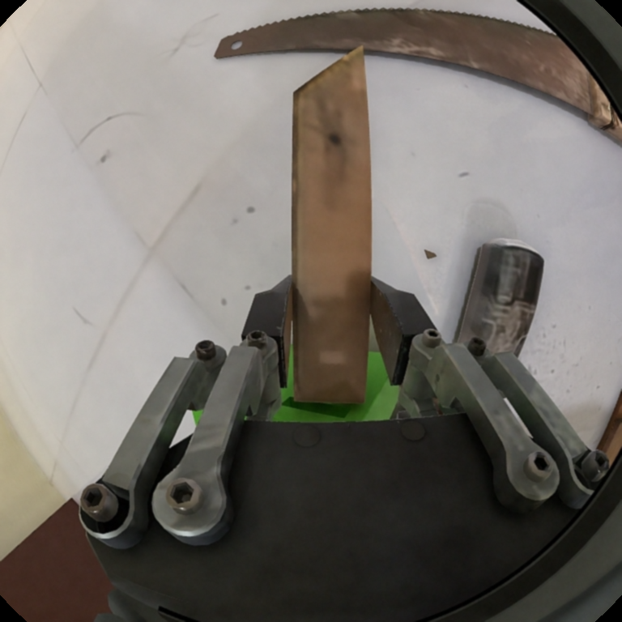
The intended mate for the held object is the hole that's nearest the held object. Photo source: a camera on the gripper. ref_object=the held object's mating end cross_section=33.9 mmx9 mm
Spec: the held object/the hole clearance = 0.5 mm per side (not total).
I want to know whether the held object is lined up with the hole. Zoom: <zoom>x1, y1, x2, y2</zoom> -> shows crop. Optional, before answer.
<zoom>210, 100, 560, 450</zoom>
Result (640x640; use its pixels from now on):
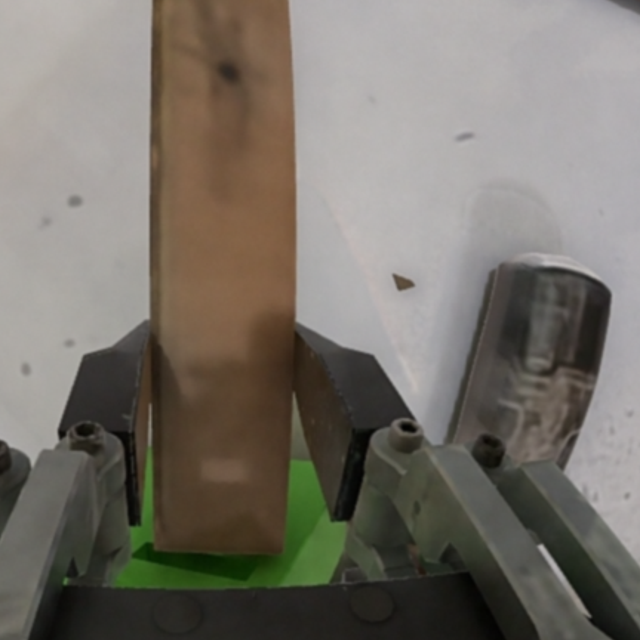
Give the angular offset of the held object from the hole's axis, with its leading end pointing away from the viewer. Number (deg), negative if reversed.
-1
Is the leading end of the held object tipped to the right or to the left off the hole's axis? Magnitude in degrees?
Left, 4°
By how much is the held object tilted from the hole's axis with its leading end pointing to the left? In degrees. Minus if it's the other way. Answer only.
+4
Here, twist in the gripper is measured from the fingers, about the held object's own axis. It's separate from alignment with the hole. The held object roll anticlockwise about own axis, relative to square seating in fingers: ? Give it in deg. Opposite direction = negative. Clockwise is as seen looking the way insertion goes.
-2
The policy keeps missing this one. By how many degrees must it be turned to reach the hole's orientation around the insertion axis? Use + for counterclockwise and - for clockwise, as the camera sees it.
-26°
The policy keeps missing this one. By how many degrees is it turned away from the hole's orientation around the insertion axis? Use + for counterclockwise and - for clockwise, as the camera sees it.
26°
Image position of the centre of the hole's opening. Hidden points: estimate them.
[192, 560]
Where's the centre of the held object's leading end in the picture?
[218, 548]
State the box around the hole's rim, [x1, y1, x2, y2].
[128, 541, 259, 581]
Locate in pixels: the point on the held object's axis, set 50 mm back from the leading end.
[222, 361]
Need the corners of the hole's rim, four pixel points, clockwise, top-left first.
[128, 557], [146, 541], [259, 562], [246, 581]
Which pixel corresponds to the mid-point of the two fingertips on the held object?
[219, 329]
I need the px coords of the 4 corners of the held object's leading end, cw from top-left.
[156, 539], [279, 539], [283, 555], [154, 555]
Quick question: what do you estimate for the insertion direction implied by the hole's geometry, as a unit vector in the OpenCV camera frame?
[0.06, 0.98, 0.20]
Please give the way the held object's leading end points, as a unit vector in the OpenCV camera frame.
[0.00, 0.98, 0.18]
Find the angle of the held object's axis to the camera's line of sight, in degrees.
62°
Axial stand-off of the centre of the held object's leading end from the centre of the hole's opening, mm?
3.7 mm
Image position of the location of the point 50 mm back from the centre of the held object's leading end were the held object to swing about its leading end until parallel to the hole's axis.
[209, 362]
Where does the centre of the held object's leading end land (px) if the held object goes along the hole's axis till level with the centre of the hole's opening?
[219, 559]
